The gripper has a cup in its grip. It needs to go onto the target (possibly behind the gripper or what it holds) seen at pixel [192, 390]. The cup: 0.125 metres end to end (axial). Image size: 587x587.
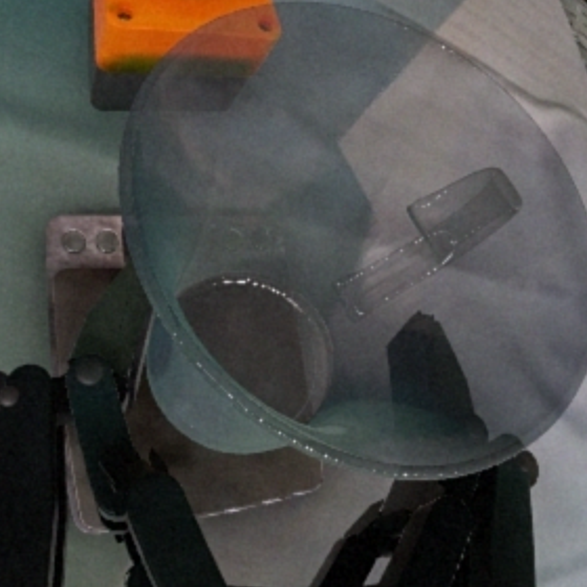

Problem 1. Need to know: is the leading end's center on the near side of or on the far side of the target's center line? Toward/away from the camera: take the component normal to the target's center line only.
far side

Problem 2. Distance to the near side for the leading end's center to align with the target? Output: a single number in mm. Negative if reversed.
17.5

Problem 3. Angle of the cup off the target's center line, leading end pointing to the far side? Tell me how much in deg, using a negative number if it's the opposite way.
6
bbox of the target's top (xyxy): [51, 259, 326, 534]
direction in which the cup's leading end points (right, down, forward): [-0.26, 0.51, 0.82]

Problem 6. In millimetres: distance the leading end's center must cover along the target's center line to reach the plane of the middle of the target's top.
Can't tell exactly at this size: probably 0 to 13 mm. A closer look would settle it.
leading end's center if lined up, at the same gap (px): (199, 389)
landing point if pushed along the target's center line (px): (230, 363)
